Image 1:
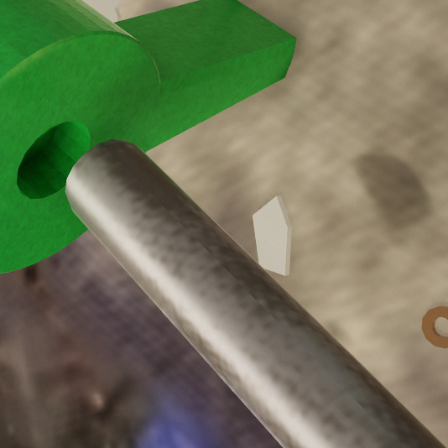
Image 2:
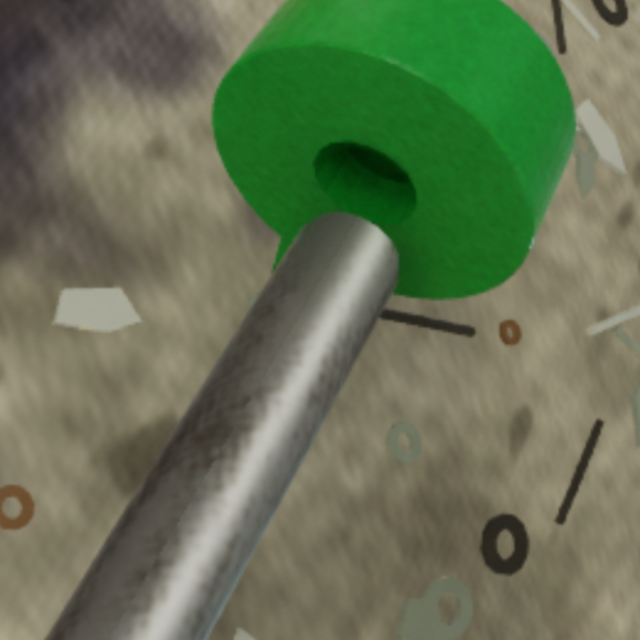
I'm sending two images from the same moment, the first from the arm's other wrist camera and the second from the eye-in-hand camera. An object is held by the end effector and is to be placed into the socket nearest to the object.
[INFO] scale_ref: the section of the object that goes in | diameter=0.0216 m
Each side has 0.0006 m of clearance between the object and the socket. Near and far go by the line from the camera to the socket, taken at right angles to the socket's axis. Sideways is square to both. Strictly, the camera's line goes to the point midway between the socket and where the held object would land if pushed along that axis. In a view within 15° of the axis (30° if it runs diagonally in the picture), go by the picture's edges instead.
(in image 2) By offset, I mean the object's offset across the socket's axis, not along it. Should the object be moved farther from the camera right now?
No
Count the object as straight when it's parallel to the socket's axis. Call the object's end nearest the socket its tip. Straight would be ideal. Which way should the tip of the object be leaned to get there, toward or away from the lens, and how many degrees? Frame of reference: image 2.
Toward the lens, 6°
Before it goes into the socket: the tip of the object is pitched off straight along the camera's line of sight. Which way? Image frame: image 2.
Away from the lens
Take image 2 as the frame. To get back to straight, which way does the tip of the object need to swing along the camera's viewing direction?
Toward the camera
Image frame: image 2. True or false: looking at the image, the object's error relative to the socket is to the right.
True
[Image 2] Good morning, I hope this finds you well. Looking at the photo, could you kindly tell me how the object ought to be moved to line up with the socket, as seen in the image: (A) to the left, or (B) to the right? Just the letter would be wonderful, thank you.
A
